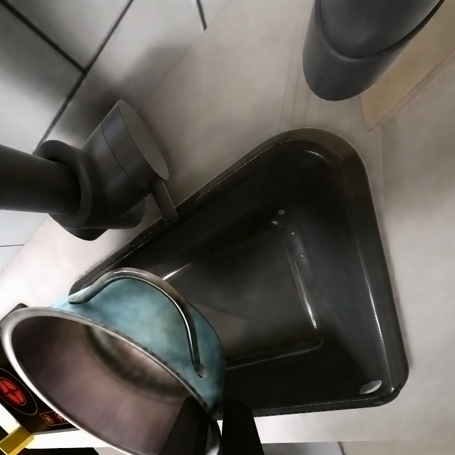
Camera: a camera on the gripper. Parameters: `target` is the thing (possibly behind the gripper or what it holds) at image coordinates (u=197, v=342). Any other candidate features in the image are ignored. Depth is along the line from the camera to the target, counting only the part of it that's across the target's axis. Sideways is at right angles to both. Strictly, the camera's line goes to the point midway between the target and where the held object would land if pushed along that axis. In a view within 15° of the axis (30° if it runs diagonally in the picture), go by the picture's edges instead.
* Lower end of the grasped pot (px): [153, 344]
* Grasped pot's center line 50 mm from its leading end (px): [109, 404]
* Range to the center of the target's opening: 15.6 cm
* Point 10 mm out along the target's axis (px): [193, 348]
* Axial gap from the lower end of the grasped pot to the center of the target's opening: 22.3 mm
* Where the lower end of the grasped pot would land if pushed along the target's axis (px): [166, 330]
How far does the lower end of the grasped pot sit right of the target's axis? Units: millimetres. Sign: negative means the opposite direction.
-25.8
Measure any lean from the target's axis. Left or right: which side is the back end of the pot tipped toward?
Right
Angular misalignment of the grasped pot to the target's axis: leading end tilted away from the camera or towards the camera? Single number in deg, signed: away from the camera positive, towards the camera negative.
-7.4
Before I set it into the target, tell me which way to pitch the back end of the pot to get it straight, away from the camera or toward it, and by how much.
Toward the camera by 7.4°
